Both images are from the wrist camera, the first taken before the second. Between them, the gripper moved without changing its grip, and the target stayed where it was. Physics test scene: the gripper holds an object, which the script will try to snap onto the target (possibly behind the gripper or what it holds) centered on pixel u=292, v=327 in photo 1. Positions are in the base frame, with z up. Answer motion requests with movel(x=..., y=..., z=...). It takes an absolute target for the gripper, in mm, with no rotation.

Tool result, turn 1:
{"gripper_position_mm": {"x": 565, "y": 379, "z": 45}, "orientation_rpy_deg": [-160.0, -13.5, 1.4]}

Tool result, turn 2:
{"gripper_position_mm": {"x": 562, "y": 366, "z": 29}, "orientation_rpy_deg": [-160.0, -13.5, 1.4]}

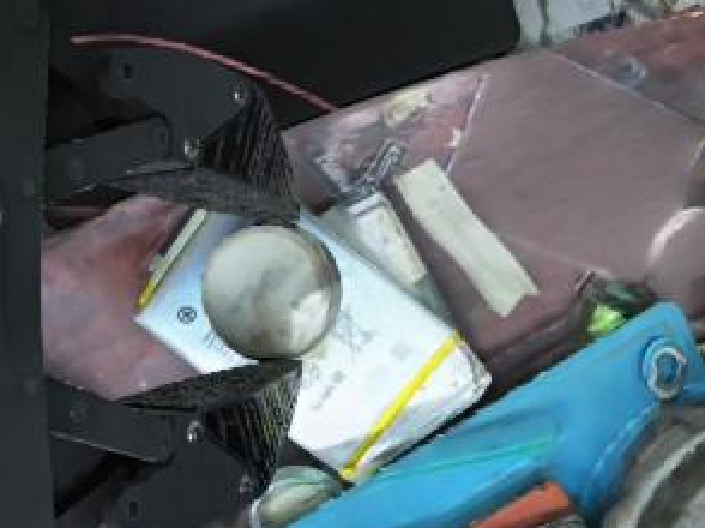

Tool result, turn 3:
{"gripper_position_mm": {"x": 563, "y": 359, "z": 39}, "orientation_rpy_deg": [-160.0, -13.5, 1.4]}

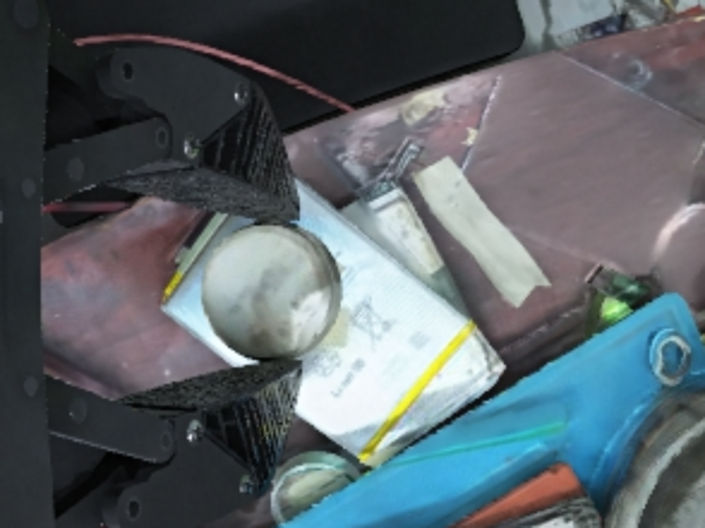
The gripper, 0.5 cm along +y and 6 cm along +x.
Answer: movel(x=623, y=364, z=39)

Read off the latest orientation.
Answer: [-160.0, -13.5, 1.4]
